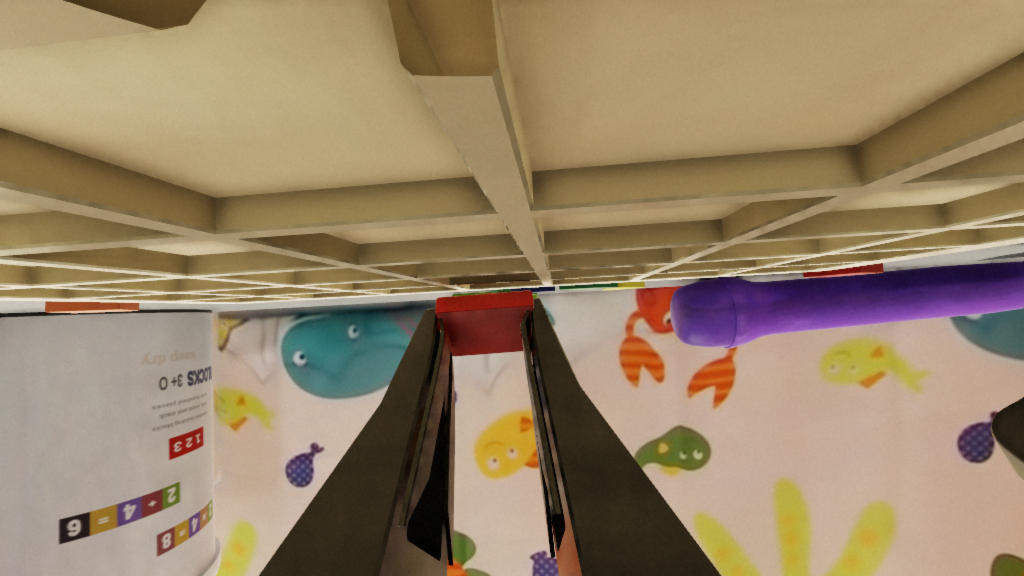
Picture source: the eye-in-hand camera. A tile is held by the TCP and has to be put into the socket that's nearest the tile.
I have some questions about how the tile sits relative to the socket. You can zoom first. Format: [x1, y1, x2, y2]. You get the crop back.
[370, 210, 560, 400]
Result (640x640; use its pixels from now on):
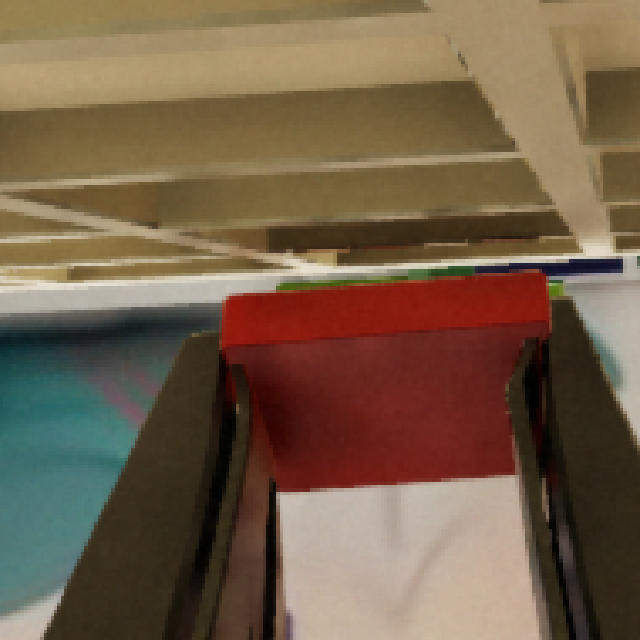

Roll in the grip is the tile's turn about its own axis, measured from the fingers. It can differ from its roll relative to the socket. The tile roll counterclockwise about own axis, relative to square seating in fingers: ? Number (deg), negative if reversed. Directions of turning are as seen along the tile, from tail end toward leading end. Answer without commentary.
+1

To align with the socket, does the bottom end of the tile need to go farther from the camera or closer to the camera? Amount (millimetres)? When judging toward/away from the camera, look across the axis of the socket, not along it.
Can't tell exactly from this view: probably between 23.0 mm closer and 8.0 mm closer. A closer look or another angle would help.

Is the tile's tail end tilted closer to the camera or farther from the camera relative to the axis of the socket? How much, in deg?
closer, 32 deg

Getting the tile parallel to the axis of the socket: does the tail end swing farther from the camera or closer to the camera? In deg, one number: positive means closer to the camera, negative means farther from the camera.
-32

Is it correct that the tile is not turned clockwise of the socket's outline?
No

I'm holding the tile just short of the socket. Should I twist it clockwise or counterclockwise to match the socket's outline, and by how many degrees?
Counterclockwise, 4 degrees.

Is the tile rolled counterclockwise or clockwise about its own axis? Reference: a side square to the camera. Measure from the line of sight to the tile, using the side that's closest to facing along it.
counterclockwise

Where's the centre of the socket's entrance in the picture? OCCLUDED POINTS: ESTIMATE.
[393, 233]

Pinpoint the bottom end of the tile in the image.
[400, 364]

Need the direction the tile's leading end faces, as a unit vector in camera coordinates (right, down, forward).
[-0.05, -0.82, 0.58]

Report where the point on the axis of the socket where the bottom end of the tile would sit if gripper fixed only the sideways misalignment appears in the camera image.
[399, 366]
